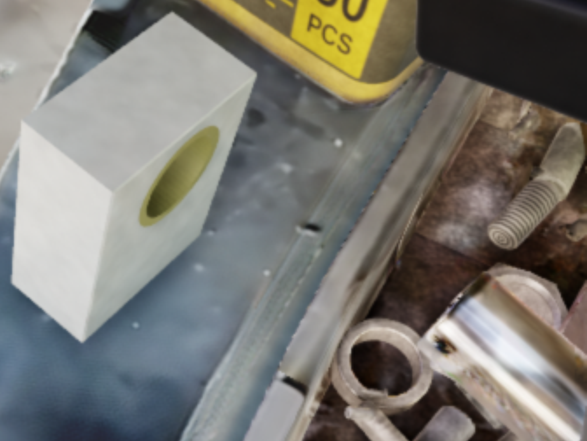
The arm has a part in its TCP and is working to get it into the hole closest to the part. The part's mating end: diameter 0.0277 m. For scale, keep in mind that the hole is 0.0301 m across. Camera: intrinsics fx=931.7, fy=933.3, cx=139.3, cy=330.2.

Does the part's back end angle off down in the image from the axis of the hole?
yes
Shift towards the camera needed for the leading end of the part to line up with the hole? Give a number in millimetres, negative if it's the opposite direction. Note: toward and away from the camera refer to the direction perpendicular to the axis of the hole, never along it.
-3
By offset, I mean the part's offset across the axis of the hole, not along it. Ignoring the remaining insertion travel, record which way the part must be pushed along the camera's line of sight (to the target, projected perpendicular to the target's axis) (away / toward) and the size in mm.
Away, 3 mm
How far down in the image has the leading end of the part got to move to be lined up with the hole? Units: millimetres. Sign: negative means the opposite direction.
17
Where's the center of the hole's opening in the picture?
(179, 177)
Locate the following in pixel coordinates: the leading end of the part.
(449, 308)
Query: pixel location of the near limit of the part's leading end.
(451, 307)
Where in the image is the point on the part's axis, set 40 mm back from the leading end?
(568, 408)
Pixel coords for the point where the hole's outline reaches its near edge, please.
(166, 169)
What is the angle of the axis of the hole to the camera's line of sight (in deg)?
73°
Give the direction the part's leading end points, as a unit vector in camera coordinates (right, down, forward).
[-0.72, -0.67, 0.20]
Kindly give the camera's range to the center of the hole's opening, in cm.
28.2 cm
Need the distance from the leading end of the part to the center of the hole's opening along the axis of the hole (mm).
84 mm
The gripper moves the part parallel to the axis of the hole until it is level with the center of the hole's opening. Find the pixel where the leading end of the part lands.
(211, 128)
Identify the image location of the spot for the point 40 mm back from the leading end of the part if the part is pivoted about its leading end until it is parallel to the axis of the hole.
(575, 402)
